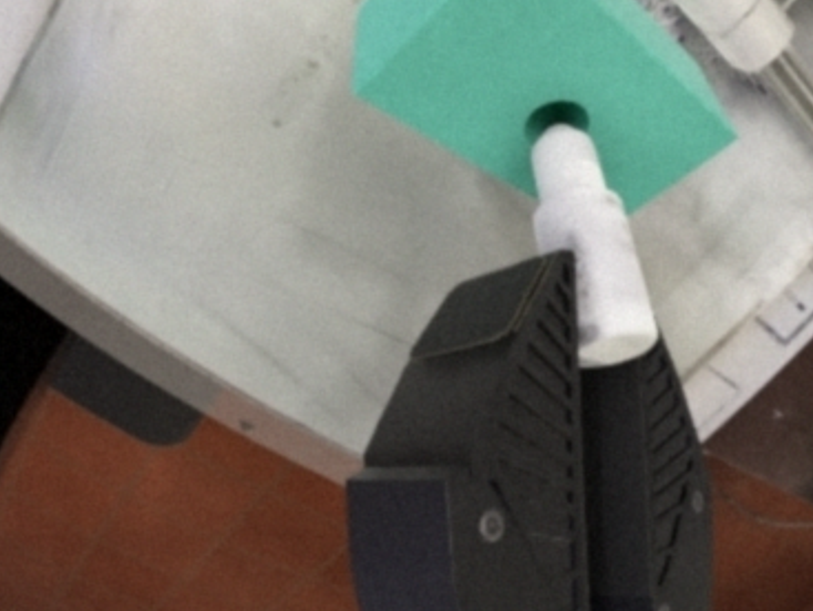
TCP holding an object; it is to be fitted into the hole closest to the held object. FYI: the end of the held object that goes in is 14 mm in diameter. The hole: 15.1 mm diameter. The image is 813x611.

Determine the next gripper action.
Swing the object's rear end 7° towards the camera, pivoting on its leading end. Then guide it straight in.
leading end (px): (557, 132)
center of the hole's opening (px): (557, 126)
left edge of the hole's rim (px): (525, 135)
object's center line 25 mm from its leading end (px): (580, 227)
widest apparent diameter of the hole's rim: 67 px
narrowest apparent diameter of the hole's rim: 48 px
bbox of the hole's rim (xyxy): [524, 100, 589, 150]
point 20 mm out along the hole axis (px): (576, 191)
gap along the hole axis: 1.9 mm
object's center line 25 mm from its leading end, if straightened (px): (582, 218)
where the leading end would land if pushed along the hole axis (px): (556, 126)
